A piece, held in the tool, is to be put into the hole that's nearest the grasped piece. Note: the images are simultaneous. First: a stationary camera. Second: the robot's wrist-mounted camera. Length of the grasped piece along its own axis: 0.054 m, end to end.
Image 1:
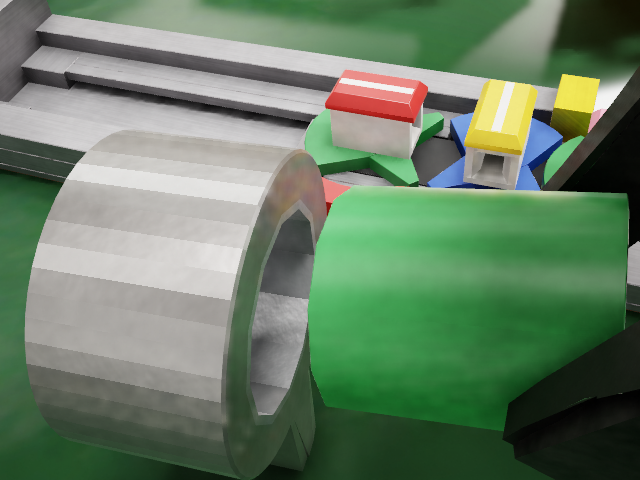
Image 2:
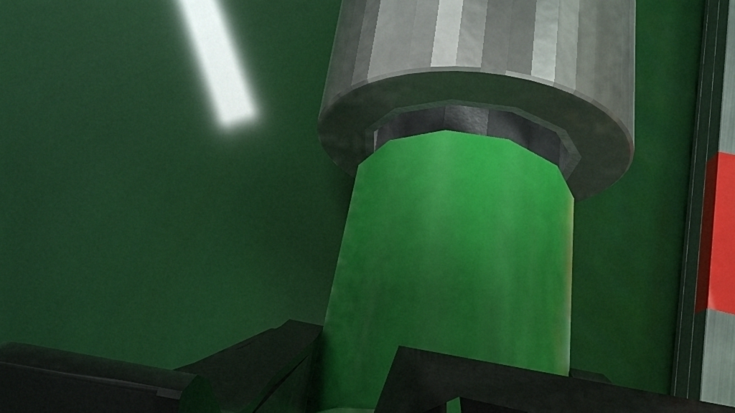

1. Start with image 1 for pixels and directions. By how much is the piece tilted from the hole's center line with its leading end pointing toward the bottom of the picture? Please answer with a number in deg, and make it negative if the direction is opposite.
4
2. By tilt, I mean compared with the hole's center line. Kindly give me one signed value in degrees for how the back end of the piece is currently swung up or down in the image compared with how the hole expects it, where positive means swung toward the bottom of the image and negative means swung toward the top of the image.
-4°
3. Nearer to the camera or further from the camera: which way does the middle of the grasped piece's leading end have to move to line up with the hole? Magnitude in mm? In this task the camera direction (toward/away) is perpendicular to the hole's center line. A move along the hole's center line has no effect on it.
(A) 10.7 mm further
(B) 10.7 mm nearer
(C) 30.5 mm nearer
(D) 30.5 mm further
A
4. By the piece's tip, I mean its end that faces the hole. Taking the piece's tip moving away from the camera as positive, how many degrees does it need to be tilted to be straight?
-8°
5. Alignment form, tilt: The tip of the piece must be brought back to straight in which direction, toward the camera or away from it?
The tip must be brought back 8° toward the camera.
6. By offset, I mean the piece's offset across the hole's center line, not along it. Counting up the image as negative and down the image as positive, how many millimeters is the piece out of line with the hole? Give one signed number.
-5.6 mm
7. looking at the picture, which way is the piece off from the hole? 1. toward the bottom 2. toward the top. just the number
2
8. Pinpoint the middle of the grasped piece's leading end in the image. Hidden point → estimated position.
(347,297)
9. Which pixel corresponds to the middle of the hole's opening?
(285,312)
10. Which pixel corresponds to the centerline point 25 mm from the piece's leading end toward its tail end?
(465,307)
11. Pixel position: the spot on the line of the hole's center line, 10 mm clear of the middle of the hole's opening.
(327,319)
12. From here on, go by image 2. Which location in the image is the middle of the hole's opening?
(468,155)
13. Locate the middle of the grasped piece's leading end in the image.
(461,195)
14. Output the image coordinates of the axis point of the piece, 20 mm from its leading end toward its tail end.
(451,277)
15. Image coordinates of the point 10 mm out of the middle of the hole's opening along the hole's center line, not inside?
(464,193)
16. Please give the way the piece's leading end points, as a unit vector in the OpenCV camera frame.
[0.17, -0.85, 0.49]
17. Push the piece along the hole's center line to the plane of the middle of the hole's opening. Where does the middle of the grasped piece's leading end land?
(468,132)
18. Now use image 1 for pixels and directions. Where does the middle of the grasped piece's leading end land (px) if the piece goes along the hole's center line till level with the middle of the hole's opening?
(277,285)
